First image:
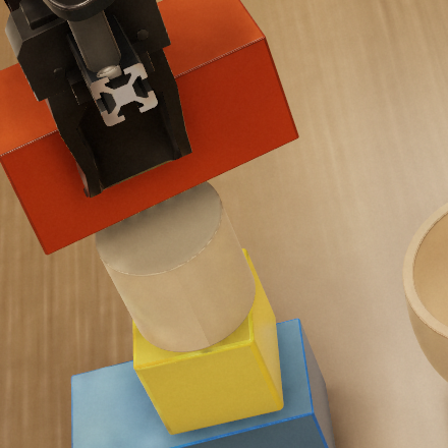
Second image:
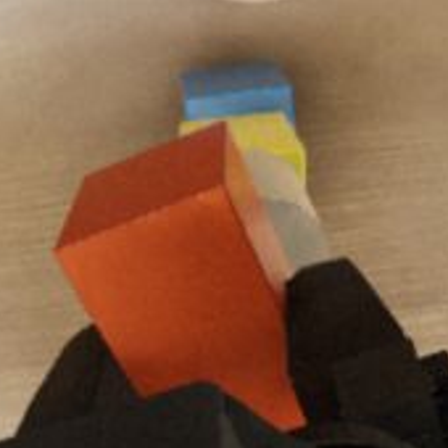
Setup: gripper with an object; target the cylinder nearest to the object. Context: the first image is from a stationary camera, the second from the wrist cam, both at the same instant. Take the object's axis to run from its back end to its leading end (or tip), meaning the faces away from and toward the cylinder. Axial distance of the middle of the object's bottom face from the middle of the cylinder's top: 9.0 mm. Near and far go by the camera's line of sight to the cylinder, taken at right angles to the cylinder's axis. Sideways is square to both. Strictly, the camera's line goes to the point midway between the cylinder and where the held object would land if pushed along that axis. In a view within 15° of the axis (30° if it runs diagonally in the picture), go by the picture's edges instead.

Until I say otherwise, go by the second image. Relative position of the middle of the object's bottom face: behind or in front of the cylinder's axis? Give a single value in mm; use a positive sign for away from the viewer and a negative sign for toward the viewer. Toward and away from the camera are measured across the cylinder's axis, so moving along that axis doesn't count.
-4

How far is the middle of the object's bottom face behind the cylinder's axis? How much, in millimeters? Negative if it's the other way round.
-4

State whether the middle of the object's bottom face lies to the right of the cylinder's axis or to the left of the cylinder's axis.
left

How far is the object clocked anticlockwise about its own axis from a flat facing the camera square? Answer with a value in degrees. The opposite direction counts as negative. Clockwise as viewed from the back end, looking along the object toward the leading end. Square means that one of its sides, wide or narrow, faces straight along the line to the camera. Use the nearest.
23

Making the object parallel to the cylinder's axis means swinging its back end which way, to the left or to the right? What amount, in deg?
right, 5 degrees

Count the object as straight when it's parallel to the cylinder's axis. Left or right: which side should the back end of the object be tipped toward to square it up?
Right

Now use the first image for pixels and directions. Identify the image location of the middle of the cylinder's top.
x=157, y=221

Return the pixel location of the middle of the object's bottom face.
x=156, y=159

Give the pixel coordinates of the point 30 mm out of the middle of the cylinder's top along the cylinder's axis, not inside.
x=115, y=132

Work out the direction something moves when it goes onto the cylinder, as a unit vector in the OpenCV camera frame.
[0.20, 0.70, 0.69]

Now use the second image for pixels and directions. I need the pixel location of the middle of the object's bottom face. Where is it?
x=216, y=278

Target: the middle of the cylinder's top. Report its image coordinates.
x=261, y=262

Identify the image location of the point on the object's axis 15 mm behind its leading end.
x=215, y=320

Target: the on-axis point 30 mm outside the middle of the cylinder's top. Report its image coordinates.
x=285, y=343

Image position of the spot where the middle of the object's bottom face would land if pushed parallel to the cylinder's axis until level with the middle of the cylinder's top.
x=212, y=257

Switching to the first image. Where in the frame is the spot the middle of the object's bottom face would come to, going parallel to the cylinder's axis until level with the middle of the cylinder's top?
x=167, y=185

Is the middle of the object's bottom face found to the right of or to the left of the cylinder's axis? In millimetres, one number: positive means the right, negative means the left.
5

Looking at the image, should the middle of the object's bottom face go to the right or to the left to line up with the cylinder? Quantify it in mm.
left, 5 mm
